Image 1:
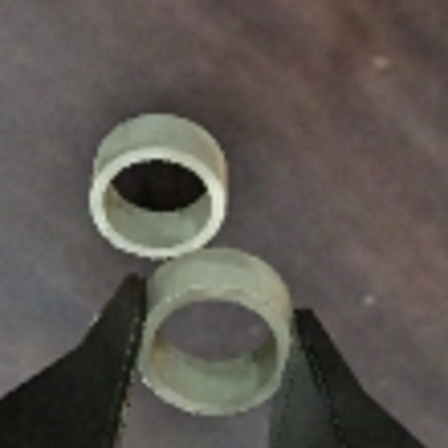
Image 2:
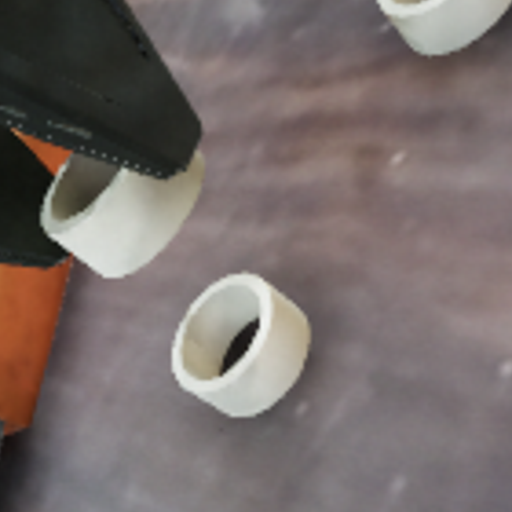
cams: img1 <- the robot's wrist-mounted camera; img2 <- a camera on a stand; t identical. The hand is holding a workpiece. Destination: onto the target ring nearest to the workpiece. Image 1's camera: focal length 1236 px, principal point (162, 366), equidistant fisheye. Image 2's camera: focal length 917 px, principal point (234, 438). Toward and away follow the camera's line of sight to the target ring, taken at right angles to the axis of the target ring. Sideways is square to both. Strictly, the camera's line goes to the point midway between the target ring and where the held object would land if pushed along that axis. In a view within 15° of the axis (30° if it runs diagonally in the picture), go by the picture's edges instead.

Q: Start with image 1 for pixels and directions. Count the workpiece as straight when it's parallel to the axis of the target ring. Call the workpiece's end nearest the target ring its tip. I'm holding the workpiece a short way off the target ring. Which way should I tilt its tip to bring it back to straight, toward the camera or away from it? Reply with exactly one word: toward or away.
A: toward
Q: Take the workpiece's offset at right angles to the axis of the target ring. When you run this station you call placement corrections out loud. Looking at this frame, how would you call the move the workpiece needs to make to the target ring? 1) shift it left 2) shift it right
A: 1
